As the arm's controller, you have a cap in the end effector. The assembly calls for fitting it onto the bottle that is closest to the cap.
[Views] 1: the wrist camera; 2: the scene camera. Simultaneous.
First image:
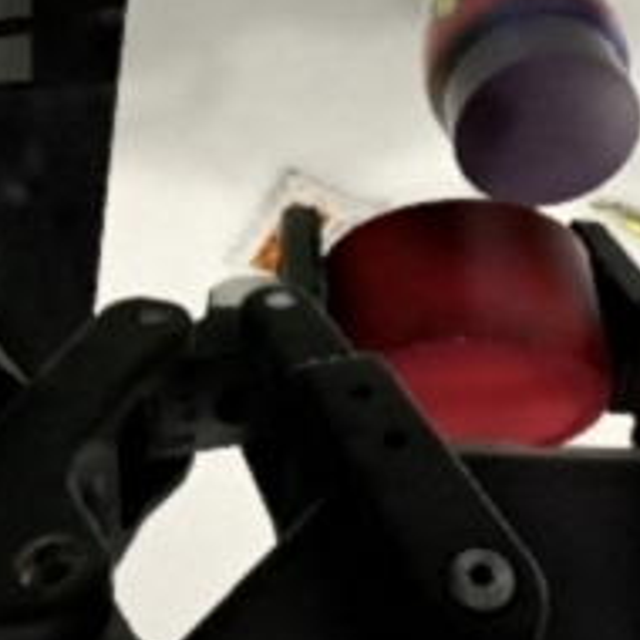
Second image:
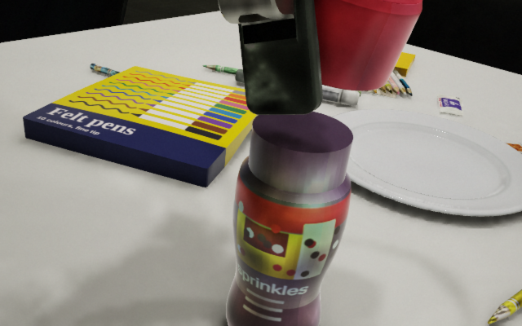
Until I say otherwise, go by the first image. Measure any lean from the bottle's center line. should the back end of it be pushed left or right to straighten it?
right
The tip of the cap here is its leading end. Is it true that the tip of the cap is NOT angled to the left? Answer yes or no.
yes
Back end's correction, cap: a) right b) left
a
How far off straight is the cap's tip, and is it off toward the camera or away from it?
11°, toward the camera
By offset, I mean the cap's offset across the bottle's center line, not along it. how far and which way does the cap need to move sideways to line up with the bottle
26.8 mm right
